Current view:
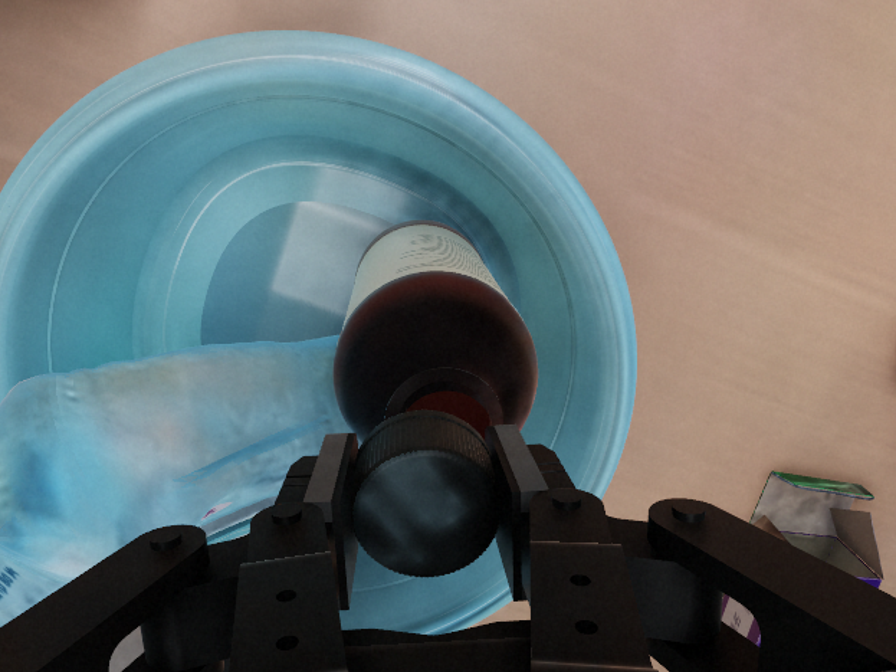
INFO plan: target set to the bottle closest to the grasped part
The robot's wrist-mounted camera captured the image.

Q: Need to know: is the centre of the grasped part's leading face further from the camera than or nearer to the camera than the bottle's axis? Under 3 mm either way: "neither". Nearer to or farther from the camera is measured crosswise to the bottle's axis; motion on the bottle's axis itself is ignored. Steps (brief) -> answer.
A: Leading end at (423, 473), bottle at (443, 424)
Gap along the axis ≈ 33.7 mm
Pushed straight on, it lands at (419, 412)
Its miss has a component of 15.2 px nearer to the camera
Scale that way ≈ 3.42 px/mm
Offset = 15.2 / 3.42 = 4.4 mm
=> nearer
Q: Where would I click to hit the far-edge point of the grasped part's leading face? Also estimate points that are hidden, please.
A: (430, 532)
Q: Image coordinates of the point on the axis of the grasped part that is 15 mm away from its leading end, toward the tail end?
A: (425, 510)
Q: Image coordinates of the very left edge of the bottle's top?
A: (384, 431)
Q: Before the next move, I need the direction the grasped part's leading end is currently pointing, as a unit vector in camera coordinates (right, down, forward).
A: [-0.02, -0.34, 0.94]
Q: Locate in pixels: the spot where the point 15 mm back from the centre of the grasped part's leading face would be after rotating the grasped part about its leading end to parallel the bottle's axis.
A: (426, 510)
